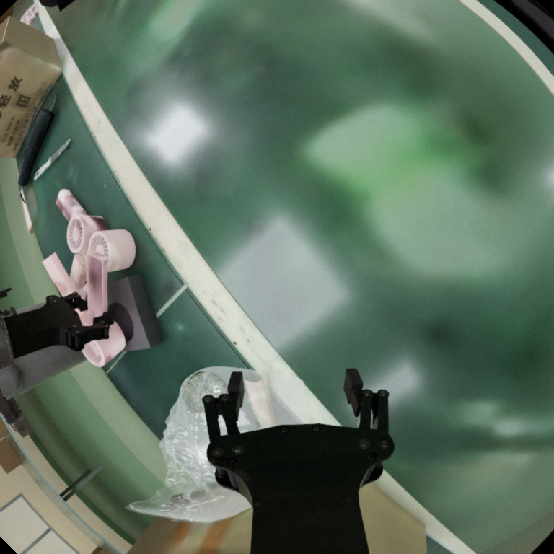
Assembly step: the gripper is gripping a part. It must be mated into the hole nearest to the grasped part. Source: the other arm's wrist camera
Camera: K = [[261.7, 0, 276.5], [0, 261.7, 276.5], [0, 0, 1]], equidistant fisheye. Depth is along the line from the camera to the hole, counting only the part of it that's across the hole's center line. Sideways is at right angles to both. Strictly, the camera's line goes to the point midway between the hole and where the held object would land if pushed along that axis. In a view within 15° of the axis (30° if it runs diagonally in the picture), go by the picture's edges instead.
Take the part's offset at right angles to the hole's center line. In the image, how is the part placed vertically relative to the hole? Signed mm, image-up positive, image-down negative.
-10.1 mm
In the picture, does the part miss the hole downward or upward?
It misses downward in the picture.
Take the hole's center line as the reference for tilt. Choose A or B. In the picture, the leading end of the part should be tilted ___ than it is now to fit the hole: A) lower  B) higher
A
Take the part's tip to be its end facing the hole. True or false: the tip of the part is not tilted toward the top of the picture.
False
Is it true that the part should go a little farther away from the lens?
No
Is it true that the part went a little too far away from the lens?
Yes
